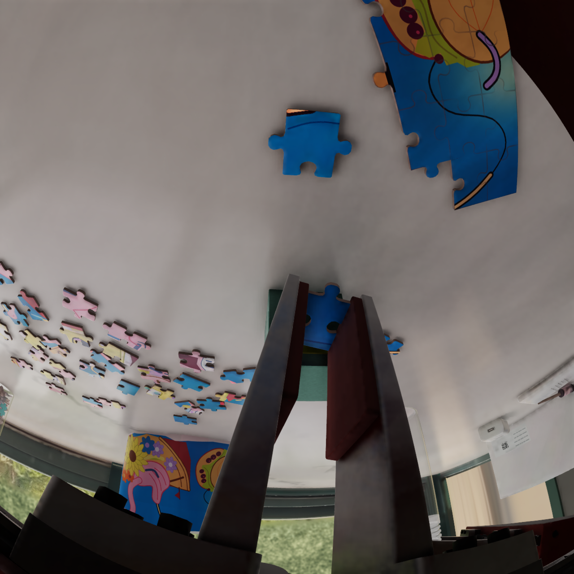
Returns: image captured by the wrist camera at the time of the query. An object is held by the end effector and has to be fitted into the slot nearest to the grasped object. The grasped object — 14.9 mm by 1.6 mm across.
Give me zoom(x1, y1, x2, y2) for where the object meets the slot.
zoom(250, 260, 380, 390)
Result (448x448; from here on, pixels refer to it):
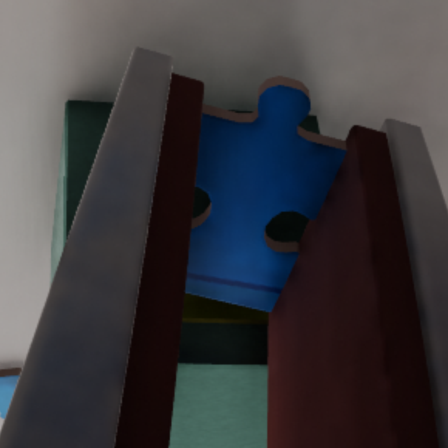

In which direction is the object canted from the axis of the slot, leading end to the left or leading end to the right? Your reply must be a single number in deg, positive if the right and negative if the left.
-4

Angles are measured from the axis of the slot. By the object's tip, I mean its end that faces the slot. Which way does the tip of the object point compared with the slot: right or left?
Left

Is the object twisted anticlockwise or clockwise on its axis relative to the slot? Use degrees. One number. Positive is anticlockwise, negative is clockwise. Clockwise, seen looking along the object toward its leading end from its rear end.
-9

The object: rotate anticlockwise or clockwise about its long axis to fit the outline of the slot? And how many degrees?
anticlockwise, 9°

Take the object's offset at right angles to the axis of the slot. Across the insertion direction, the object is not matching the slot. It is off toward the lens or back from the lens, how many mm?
Toward the lens, 2 mm.

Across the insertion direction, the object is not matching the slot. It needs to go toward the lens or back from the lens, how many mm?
Back from the lens, 2 mm.

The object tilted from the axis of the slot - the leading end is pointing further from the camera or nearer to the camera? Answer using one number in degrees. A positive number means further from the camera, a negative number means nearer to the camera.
-12

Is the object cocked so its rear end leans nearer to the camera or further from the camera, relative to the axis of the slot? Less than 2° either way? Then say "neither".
further
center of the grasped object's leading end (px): (206, 292)
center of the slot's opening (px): (205, 299)
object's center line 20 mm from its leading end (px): (272, 129)
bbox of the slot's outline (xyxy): [116, 277, 293, 320]
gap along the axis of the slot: 4 mm
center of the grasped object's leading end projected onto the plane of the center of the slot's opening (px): (199, 313)
